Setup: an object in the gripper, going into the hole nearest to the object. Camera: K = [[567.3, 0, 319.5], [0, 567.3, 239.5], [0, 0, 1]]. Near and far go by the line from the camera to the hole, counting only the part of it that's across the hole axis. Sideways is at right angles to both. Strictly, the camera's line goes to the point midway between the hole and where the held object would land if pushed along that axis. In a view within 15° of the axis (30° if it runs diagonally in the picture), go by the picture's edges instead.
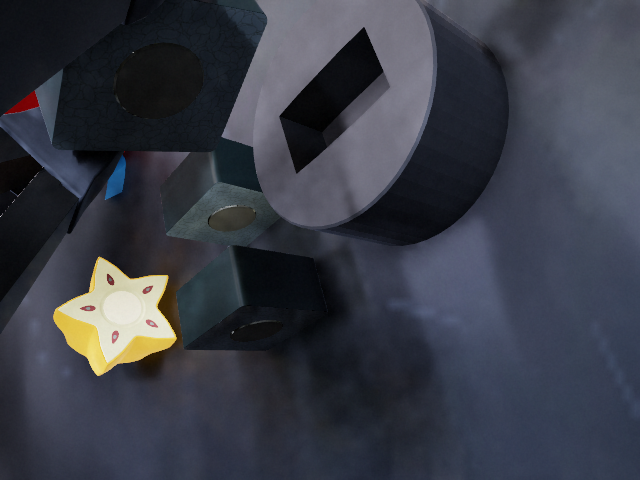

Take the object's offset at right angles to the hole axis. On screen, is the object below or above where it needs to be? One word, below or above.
below
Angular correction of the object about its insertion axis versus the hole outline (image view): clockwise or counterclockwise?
clockwise
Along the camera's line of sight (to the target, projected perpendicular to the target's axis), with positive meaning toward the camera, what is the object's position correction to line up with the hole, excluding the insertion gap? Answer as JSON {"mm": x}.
{"mm": -4}
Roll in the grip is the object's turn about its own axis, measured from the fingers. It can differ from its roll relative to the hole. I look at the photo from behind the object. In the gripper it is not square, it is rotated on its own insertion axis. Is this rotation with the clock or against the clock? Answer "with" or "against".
against
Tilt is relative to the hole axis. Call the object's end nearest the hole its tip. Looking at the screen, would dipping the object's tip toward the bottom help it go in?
Yes
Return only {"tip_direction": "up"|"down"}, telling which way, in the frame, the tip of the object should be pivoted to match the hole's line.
{"tip_direction": "down"}
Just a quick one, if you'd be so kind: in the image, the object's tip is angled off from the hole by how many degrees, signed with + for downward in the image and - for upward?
-14.0°
